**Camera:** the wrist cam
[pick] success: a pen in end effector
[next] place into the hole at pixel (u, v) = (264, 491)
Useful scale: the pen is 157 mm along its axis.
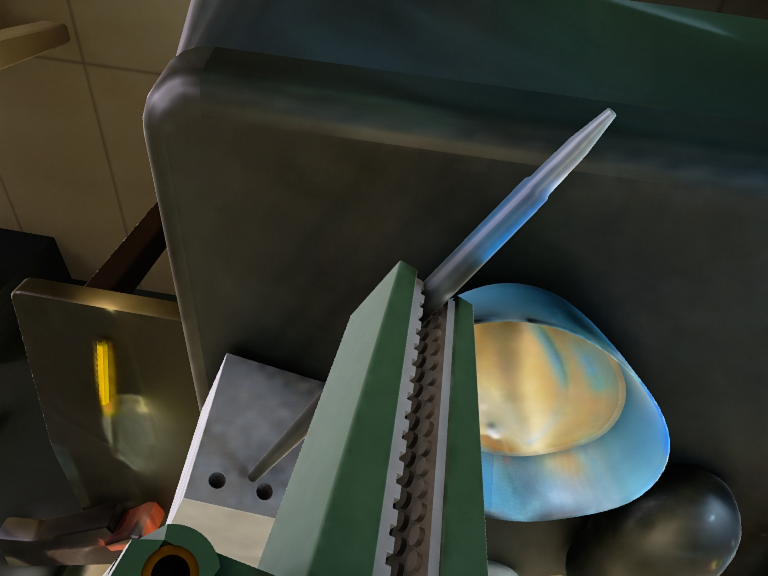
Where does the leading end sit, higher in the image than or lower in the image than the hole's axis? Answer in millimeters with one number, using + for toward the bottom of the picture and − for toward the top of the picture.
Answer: -3.2

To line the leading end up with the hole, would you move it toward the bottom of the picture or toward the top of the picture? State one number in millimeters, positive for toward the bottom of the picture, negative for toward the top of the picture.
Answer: 3.2

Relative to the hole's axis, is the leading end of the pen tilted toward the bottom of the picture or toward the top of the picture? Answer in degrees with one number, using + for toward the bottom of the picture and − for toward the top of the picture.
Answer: -1

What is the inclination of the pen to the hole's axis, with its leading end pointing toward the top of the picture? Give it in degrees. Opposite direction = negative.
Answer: 1

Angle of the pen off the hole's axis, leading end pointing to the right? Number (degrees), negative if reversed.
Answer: -7

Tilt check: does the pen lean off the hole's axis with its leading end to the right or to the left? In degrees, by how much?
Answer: Left, 7°
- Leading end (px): (252, 477)
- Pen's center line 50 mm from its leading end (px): (321, 407)
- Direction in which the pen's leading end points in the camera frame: [-0.54, 0.61, 0.58]
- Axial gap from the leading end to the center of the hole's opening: 1.4 mm
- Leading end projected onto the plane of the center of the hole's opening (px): (250, 479)
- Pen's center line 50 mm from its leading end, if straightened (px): (302, 399)
